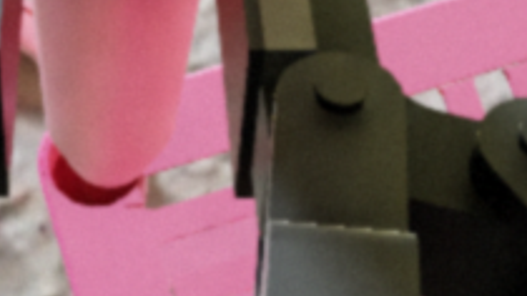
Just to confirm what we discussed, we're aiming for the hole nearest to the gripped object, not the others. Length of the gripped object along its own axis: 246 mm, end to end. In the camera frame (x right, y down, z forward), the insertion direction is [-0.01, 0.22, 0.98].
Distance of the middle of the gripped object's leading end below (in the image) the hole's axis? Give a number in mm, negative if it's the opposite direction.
3.3
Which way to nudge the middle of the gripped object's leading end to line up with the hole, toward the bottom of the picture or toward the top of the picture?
up
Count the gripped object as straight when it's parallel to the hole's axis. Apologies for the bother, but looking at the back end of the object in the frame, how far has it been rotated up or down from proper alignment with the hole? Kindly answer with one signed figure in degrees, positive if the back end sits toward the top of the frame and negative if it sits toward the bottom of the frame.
+2.2°
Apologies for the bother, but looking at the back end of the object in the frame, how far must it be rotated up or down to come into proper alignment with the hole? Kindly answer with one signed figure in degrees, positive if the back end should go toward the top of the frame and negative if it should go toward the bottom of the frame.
-2.2°
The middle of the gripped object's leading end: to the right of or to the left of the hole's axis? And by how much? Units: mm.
right, 3.4 mm
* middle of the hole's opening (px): (95, 160)
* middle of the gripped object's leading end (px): (109, 144)
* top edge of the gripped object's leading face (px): (109, 102)
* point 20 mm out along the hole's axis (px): (93, 140)
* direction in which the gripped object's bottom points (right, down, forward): [-0.02, 0.25, 0.97]
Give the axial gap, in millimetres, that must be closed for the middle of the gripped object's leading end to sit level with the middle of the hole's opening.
Unclear when looking along the axis: probably 3 to 37 mm. A look from the side would help.
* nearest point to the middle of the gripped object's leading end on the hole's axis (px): (93, 128)
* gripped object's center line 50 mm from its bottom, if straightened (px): (108, 81)
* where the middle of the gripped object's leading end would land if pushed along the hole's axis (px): (110, 174)
